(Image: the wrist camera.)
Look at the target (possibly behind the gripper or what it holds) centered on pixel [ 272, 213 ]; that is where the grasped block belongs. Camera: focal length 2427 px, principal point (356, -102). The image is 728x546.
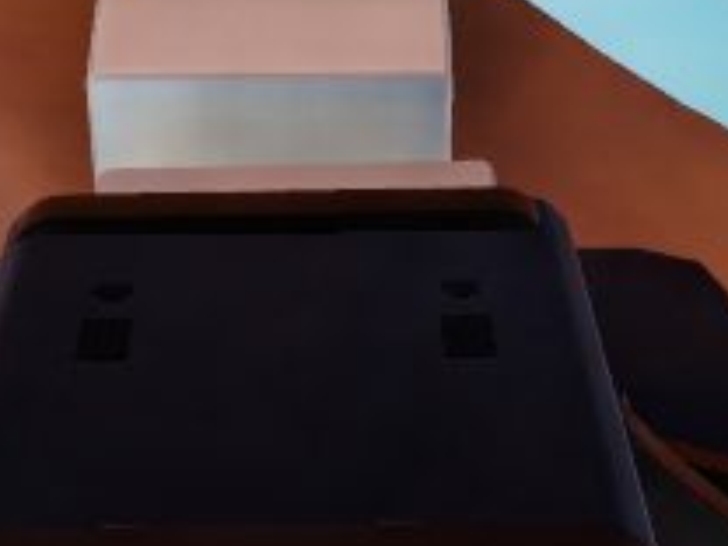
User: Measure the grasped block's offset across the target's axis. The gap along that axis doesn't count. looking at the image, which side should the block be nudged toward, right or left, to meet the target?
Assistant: left
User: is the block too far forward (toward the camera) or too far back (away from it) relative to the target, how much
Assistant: too far back, 2.5 mm
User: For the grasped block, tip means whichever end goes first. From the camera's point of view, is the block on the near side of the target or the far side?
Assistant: The far side.
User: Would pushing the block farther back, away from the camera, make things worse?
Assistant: Yes
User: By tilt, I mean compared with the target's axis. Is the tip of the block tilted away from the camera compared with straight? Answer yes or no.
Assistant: yes
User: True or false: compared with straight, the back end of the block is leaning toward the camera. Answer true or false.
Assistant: true
